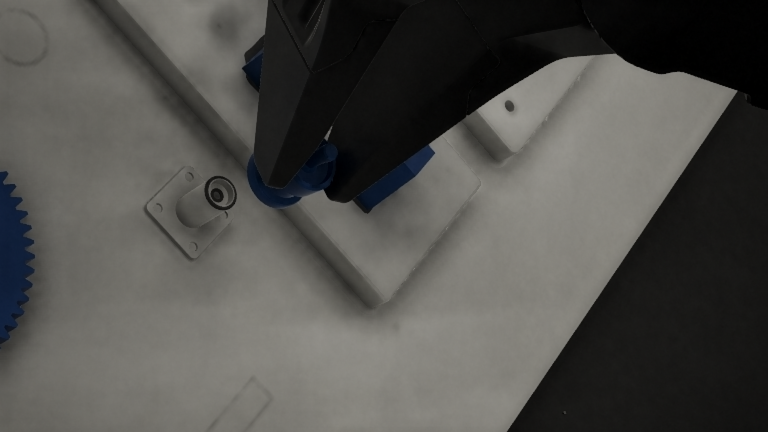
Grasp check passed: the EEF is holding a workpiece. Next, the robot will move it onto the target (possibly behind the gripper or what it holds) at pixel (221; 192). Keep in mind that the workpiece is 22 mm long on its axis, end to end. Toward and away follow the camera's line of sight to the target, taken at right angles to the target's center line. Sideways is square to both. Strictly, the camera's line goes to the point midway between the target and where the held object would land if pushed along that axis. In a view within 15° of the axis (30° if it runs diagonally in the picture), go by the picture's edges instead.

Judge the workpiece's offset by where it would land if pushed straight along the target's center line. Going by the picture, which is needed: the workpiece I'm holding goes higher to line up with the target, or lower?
higher
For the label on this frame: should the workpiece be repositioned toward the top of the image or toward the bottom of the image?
Top
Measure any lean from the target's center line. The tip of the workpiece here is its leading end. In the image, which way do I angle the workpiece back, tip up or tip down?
Tip down
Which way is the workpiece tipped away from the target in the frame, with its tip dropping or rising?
rising
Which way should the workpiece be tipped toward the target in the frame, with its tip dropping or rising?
dropping
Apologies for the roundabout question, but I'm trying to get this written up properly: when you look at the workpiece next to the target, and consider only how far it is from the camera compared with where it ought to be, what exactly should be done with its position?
Move it farther from the camera
